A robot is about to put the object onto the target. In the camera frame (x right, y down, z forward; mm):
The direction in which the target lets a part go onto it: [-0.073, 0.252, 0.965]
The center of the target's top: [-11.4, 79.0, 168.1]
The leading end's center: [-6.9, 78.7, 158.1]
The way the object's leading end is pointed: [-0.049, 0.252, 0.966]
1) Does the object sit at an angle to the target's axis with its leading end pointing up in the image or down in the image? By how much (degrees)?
0°

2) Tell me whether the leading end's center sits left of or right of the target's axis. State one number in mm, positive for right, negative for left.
4

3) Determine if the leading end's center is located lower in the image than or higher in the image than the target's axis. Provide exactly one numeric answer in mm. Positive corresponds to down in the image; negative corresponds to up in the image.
2

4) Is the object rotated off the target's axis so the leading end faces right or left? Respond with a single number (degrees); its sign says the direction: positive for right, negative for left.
1
